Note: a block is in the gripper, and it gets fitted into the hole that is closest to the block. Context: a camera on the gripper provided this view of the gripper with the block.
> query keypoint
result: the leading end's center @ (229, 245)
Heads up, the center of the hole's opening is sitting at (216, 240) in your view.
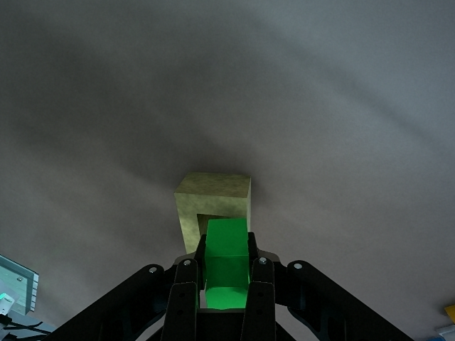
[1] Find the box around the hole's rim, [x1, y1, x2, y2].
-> [196, 213, 233, 263]

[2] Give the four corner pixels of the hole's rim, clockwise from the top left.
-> (196, 213), (231, 216), (233, 263), (203, 259)

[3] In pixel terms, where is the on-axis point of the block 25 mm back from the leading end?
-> (229, 270)

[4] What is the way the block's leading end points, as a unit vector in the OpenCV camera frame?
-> [0.01, -0.47, 0.88]

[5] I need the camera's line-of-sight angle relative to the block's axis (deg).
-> 49 deg

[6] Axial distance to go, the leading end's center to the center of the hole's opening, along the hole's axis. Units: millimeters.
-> 9.1 mm

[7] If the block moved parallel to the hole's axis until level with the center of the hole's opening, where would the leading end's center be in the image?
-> (231, 237)

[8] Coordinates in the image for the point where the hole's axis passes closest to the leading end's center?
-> (214, 247)

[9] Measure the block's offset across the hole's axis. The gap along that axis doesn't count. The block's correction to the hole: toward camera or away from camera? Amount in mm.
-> Away from camera, 9.4 mm.

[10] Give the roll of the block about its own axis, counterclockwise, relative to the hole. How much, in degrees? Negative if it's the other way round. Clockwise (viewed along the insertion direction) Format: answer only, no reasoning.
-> 1

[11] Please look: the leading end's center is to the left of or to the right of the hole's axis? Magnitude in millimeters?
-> right, 12.9 mm

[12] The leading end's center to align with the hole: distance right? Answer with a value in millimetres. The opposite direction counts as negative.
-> -12.9

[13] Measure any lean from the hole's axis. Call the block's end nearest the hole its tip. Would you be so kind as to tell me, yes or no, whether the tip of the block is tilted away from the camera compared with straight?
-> Yes

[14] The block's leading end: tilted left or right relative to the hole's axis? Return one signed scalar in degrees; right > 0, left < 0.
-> -10

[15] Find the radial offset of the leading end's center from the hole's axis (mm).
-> 16.0 mm
